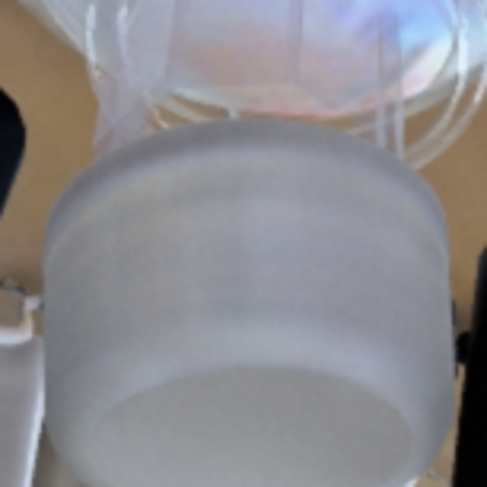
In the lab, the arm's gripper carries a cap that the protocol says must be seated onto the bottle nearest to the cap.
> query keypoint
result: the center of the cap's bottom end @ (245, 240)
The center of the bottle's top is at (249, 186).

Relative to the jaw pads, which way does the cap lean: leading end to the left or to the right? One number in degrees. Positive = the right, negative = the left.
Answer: 0
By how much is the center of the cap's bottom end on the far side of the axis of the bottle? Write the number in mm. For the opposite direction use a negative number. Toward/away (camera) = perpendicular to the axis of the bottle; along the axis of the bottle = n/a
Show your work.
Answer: Leading end at (245, 240), bottle at (249, 186)
Gap along the axis ≈ 5.8 mm
Pushed straight on, it lands at (250, 185)
Its miss has a component of 0.8 px nearer to the camera
Scale that way ≈ 9.4 px/mm
Offset = 0.8 / 9.4 = 0.1 mm
So: -0.1
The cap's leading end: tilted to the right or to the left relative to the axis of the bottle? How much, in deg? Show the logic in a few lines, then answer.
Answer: Leading end at (245, 240)
10 mm back along its center line: (248, 356)
If it were straight, that would be at (236, 342)
The difference has a component of 12.8 px to the right
At about 13.96 px/mm, that's 12.8 / 13.96 = 0.9 mm
Its rear end leans asin(0.9 / 10) = 5° that way, so its leading end points to the left
So: 5 degrees left
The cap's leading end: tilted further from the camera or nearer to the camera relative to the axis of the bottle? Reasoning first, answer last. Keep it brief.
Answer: If it were straight, the cap would be seen about 47° from end-on
It's seen about 56° from end-on
Its rear end leans 56 - 47 = 9° further from the camera, so its leading end points nearer to the camera
So: nearer
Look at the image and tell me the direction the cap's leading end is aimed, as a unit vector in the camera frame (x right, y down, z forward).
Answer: [-0.02, -0.90, 0.44]
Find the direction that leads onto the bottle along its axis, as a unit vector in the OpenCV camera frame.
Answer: [0.06, -0.81, 0.58]
